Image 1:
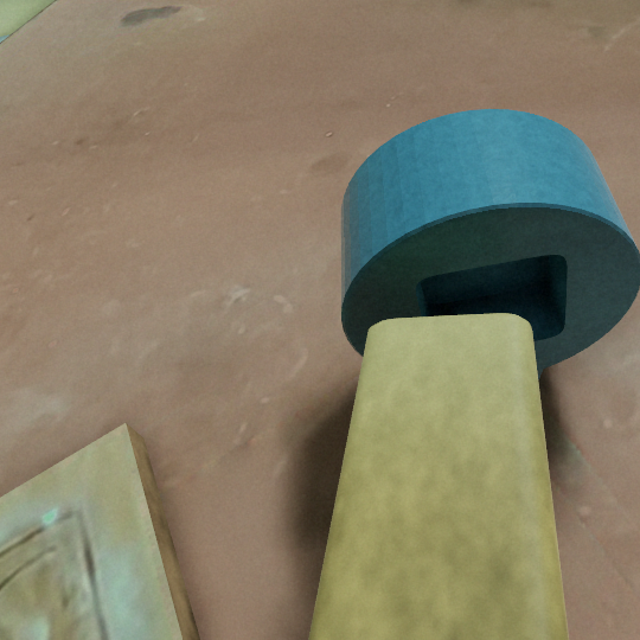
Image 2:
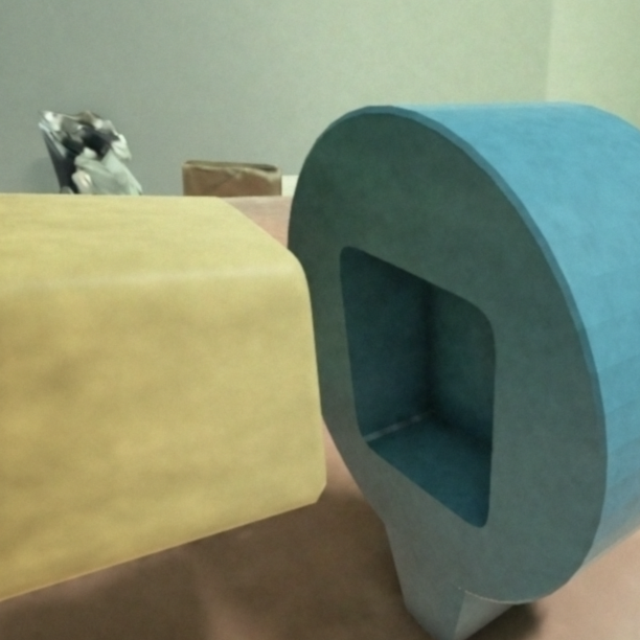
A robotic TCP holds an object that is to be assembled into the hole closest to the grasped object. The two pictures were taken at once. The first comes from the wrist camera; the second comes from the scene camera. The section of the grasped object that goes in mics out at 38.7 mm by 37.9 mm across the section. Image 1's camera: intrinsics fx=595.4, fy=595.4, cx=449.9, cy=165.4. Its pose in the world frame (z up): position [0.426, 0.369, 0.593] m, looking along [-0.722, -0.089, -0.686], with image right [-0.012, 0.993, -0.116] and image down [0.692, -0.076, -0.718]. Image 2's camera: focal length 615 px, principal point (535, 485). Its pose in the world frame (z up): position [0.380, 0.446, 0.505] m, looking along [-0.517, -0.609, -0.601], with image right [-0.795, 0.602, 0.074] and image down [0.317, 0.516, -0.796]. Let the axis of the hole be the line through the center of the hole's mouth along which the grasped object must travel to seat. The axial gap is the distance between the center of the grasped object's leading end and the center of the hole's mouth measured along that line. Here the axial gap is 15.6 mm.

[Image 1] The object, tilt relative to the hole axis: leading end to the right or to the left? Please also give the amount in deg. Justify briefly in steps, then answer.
Leading end at (456, 357)
30 mm back along its center line: (453, 490)
If it were straight, that would be at (478, 490)
The difference has a component of 23.9 px to the left
At about 4.94 px/mm, that's 23.9 / 4.94 = 4.8 mm
Its tail end leans asin(4.8 / 30) = 9° that way, so its leading end points to the right
=> 9 deg right
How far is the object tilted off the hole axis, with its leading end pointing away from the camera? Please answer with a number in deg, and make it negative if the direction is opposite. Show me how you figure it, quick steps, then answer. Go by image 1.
If it were straight, the object would be seen about 61° from end-on
It's seen about 58° from end-on
Its tail end leans 61 - 58 = 3° nearer to the camera, so its leading end points further from the camera
=> +3
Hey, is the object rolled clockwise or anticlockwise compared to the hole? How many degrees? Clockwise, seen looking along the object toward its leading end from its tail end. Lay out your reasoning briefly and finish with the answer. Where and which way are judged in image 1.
Across its leading end, its midline runs from (384, 360) to (530, 353)
Matched to the hole, that would run from (384, 360) to (531, 354)
So it's rolled about 1° anticlockwise
=> 1 deg anticlockwise
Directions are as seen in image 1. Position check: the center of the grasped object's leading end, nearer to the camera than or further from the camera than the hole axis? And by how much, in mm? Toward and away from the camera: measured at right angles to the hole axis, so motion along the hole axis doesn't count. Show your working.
Image 1: leading end at (456, 357), hole at (495, 309)
Image 2: leading end at (281, 348), hole at (413, 390)
Let g be the gap along the axis, d the offset away from image 1's camera, and s the offset to the right in image 1
s ≈ -11.8 mm
In image 1 it looks 8.8 mm out along the axis: 0.84 g + 0.54 d + 0.02 s = 8.8
In image 2 it looks -12.9 mm across the axis (down is positive): 0.84 d + 0.54 s = -12.9
Solving: g = 15.8 mm, d = -7.8 mm
=> 7.8 mm nearer
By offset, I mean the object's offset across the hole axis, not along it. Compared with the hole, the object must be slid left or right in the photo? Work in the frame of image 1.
Right
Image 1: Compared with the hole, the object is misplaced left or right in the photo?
Left
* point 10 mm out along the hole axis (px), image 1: (502, 343)
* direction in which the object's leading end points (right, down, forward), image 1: [0.03, -0.65, 0.76]
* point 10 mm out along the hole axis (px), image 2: (361, 409)
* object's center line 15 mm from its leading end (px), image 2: (172, 363)
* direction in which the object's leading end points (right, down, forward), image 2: [0.80, -0.26, 0.54]
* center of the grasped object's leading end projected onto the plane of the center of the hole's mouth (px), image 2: (368, 324)
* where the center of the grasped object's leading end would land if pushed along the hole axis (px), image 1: (447, 302)
